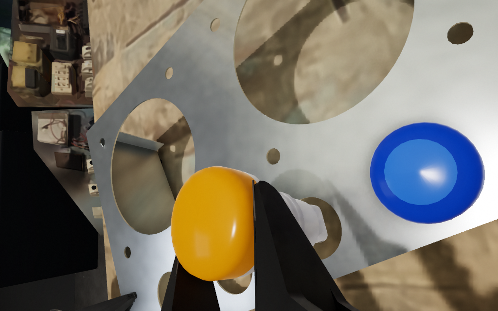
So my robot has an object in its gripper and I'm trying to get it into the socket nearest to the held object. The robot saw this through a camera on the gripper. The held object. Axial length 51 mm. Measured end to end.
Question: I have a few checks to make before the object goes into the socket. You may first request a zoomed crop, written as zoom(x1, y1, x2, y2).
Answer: zoom(170, 120, 350, 300)
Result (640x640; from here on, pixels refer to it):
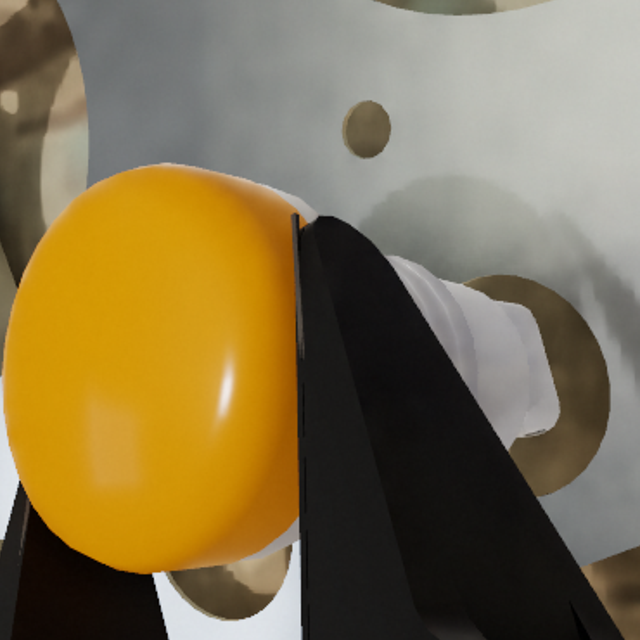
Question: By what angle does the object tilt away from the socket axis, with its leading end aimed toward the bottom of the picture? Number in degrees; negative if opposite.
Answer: 8
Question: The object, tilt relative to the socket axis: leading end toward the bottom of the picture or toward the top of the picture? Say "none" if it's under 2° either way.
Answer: Down
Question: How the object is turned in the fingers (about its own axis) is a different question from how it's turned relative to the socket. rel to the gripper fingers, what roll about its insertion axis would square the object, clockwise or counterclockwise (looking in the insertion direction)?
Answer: counterclockwise
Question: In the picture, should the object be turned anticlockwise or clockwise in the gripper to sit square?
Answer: anticlockwise
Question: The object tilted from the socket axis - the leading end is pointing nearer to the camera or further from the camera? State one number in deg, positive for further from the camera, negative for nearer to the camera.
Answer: -2
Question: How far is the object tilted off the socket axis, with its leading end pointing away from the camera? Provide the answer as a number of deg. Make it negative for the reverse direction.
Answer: -2
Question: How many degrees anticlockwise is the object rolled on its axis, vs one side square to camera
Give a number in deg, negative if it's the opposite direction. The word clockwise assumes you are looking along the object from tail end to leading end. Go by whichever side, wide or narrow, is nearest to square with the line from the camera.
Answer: 19
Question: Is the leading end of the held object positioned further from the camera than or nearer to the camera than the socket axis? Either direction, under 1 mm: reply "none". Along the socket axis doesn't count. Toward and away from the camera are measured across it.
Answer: none
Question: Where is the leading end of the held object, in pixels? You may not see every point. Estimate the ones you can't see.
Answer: (493, 383)
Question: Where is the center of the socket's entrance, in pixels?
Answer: (504, 385)
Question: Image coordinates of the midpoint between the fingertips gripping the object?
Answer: (176, 326)
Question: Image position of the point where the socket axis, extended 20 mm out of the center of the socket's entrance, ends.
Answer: (396, 409)
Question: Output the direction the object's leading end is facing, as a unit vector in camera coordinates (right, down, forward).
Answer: [0.65, 0.19, 0.74]
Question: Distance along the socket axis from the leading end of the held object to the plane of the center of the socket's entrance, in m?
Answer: 0.0018 m
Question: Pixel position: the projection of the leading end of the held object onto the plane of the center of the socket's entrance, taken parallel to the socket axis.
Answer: (501, 381)
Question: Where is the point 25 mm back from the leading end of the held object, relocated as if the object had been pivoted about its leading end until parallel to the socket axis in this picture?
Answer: (349, 413)
